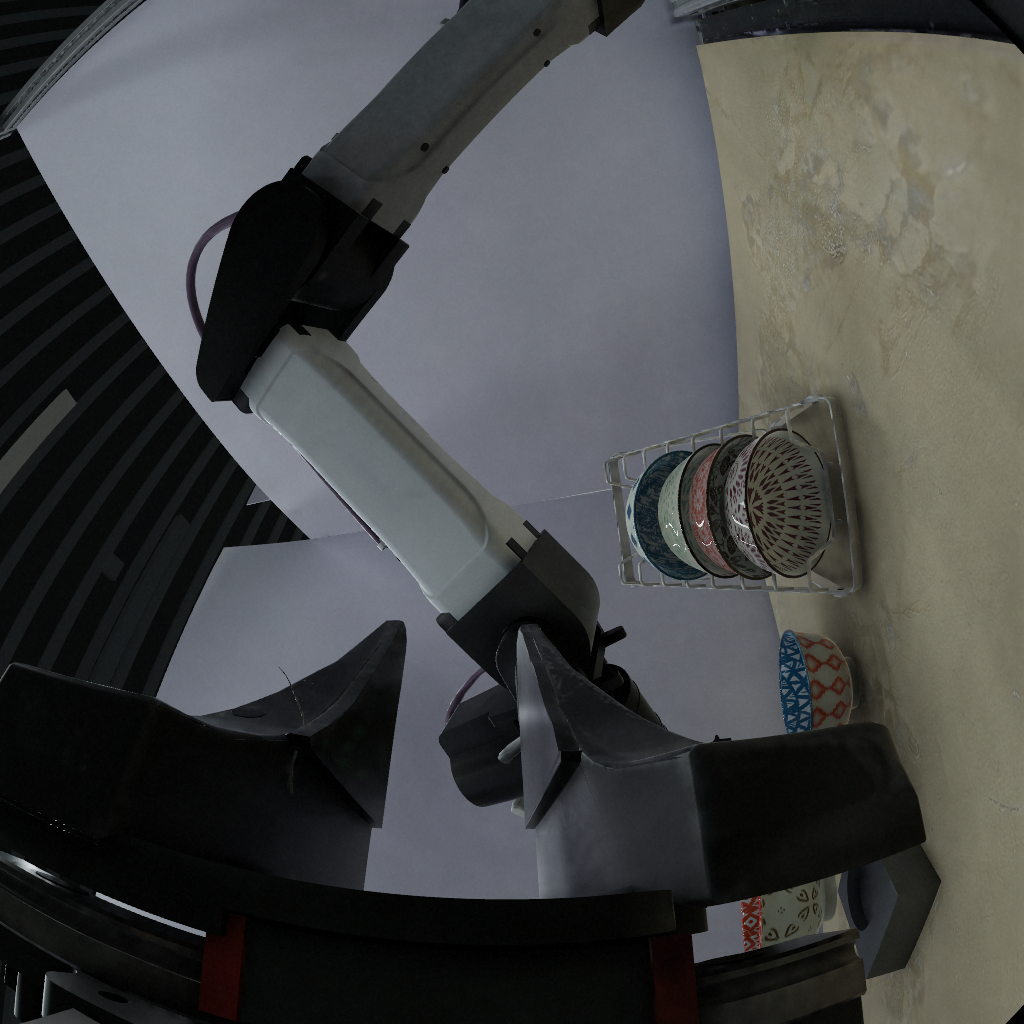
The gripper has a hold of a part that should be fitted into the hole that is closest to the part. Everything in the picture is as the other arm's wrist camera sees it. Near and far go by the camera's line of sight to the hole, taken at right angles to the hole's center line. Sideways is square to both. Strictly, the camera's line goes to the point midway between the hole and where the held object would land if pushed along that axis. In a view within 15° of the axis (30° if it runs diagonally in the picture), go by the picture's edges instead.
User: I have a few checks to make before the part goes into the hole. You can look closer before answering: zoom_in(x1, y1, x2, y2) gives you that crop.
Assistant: zoom_in(710, 770, 930, 990)
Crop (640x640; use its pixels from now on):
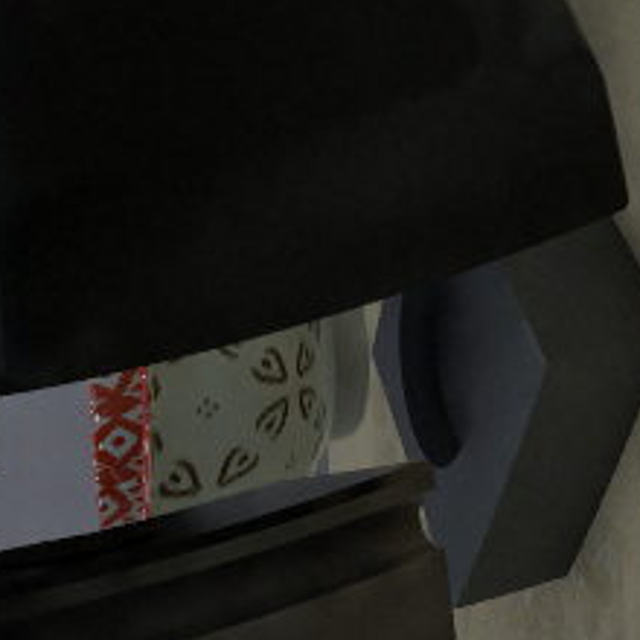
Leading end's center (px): (345, 345)
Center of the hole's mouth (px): (432, 362)
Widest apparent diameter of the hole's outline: 212 px
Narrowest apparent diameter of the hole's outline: 68 px
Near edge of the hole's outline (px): (468, 354)
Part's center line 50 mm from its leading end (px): (148, 383)
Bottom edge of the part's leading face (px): (352, 437)
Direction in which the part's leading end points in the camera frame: [0.95, -0.16, -0.26]
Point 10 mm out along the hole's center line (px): (397, 371)
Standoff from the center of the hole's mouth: 30.8 mm
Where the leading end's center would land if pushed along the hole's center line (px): (460, 317)
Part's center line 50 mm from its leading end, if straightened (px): (148, 383)
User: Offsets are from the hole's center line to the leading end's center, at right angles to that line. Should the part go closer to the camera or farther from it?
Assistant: Farther
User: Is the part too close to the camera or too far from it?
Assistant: Too close
